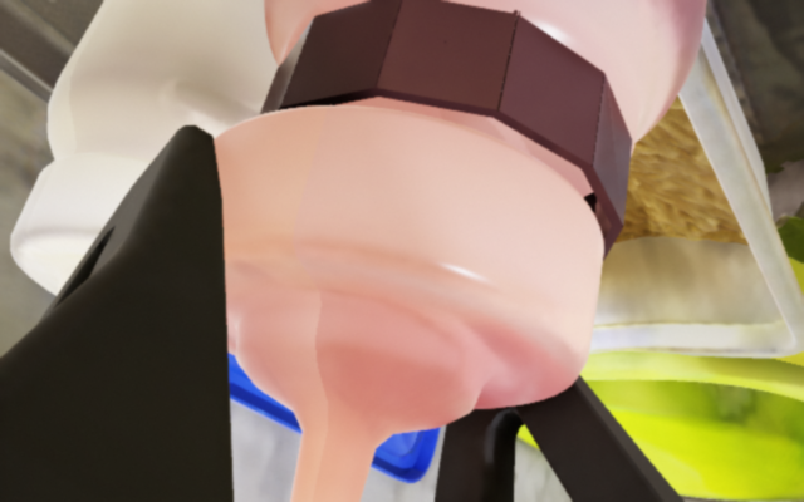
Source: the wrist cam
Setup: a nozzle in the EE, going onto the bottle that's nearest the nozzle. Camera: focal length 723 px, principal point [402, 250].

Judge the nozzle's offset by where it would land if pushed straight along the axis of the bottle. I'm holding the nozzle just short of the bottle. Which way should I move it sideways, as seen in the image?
Right.
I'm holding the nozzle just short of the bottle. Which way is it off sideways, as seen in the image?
Left.
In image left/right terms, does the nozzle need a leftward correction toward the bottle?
No
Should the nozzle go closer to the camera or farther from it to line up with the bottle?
Closer
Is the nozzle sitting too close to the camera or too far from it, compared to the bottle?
Too far
